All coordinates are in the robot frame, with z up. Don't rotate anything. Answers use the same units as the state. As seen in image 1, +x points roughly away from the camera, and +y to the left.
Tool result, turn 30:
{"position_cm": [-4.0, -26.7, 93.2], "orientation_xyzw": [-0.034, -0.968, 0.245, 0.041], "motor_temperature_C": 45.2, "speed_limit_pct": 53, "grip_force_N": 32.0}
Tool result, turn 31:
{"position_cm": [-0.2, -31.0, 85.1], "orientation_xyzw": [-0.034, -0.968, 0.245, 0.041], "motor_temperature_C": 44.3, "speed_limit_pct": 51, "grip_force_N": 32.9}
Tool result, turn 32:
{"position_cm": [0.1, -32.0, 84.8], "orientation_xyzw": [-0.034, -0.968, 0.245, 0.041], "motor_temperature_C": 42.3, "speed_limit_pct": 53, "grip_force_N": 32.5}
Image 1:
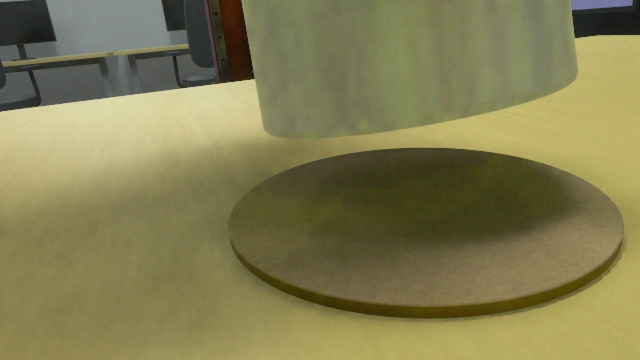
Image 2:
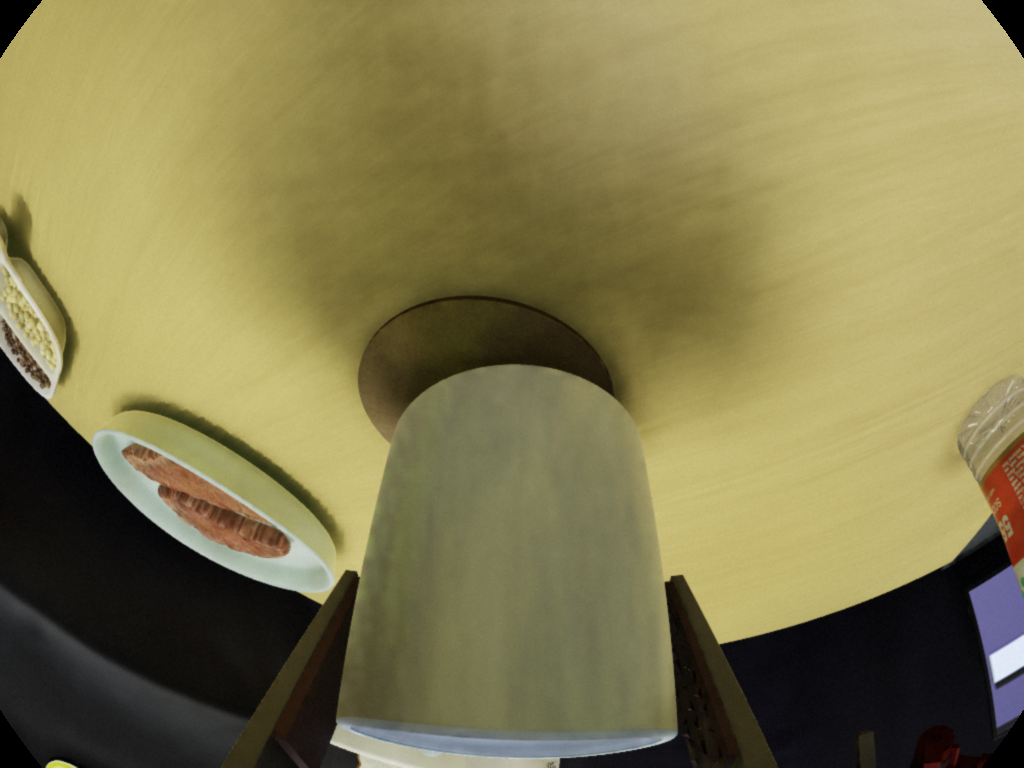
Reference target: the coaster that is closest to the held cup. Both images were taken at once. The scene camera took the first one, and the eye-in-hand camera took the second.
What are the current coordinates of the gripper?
[0.1, -32.0, 84.8]
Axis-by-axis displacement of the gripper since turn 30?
[4.1, -5.3, -8.4]
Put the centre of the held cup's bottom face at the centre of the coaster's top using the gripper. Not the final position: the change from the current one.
[-1.5, 0.2, -2.3]
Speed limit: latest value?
53%
